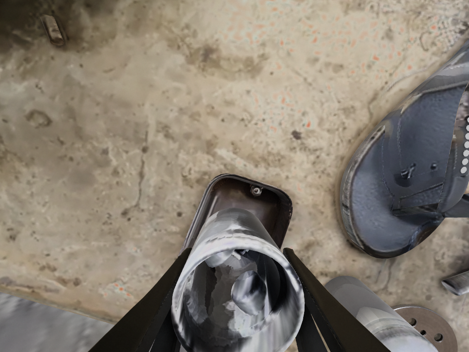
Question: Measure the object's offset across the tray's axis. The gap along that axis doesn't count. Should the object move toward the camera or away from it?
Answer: away
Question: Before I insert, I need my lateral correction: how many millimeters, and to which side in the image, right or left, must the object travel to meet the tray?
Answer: 3.9 mm, left
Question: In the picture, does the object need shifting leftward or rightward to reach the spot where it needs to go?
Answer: It needs shifting leftward.
